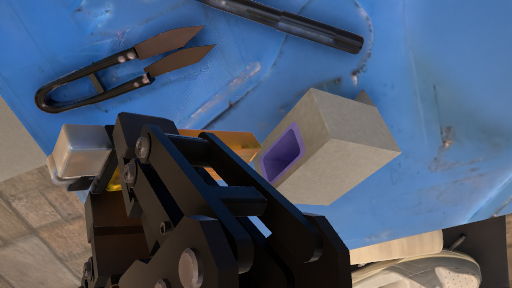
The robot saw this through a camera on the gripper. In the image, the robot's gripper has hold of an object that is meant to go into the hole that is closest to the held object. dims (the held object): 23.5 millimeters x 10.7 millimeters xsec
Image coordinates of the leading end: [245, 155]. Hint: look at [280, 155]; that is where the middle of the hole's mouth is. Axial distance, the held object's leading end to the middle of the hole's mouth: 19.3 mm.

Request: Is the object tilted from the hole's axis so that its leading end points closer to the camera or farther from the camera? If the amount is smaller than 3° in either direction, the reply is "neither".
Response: farther
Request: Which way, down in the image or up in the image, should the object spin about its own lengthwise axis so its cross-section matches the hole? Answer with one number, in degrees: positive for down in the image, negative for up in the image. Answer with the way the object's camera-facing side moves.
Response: 9
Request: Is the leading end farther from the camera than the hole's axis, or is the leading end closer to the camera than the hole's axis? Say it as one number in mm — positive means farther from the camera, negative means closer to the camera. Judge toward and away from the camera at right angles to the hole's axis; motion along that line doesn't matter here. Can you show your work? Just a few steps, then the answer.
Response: Leading end at [245, 155], hole at [280, 155]
Gap along the axis ≈ 19.3 mm
Pushed straight in, it lands at [277, 160]
Its miss has a component of 2.3 px farther from the camera
Scale that way ≈ 1.16 px/mm
Offset = 2.3 / 1.16 = 2.0 mm
So: 2.0
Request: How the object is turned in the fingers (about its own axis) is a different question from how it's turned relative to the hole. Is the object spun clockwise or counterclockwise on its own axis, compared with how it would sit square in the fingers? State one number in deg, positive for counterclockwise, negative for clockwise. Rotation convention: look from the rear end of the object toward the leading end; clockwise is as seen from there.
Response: -7
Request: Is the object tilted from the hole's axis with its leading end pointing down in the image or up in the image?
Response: up
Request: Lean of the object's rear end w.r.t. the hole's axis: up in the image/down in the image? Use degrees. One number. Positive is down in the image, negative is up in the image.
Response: 7
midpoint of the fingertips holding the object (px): [126, 158]
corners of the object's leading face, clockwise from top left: [252, 130], [264, 147], [237, 179], [227, 163]
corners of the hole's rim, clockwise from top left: [292, 126], [301, 152], [269, 183], [262, 158]
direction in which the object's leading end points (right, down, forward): [0.66, 0.00, 0.75]
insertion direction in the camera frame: [0.84, 0.14, 0.53]
